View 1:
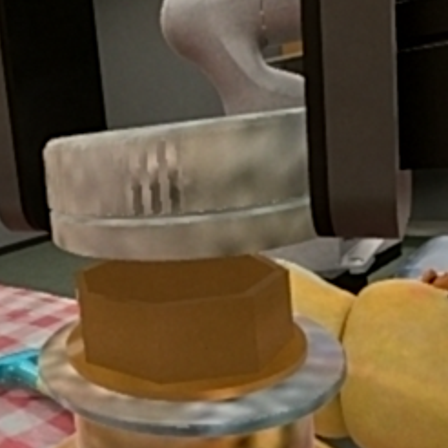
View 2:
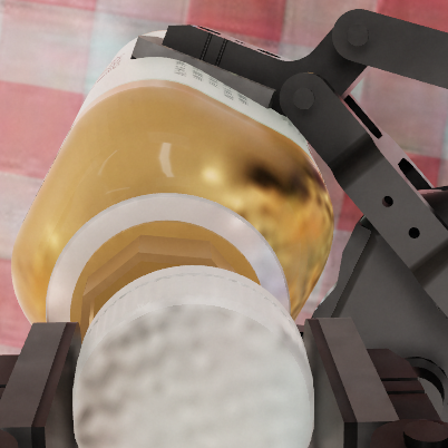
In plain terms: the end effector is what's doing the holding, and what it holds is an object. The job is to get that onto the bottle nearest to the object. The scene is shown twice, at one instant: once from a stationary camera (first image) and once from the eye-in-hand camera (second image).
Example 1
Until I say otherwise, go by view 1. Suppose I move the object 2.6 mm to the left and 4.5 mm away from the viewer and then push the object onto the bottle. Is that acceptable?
Yes. It's already straight, so go ahead.
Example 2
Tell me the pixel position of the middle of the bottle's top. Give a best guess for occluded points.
[172, 270]
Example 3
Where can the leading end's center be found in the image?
[186, 225]
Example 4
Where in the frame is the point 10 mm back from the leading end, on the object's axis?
[179, 150]
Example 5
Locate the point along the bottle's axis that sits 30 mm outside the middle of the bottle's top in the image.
[150, 58]
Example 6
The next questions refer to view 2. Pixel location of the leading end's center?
[192, 374]
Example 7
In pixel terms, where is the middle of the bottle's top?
[166, 338]
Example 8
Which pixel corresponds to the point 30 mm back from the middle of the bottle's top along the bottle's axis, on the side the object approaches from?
[160, 427]
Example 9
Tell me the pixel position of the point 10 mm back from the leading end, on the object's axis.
[193, 403]
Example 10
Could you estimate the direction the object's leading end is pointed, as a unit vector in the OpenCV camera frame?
[0.00, -0.19, 0.98]
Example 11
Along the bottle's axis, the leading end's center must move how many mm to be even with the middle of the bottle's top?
7.2 mm
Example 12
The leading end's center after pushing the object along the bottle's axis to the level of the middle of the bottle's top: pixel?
[192, 355]
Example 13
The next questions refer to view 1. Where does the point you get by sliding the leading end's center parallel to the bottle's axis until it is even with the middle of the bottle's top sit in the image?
[192, 278]
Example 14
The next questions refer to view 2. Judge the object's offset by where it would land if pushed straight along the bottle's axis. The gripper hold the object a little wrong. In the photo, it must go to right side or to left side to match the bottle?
Left side
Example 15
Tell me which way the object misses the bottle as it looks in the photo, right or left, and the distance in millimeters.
Right, 4.4 millimeters
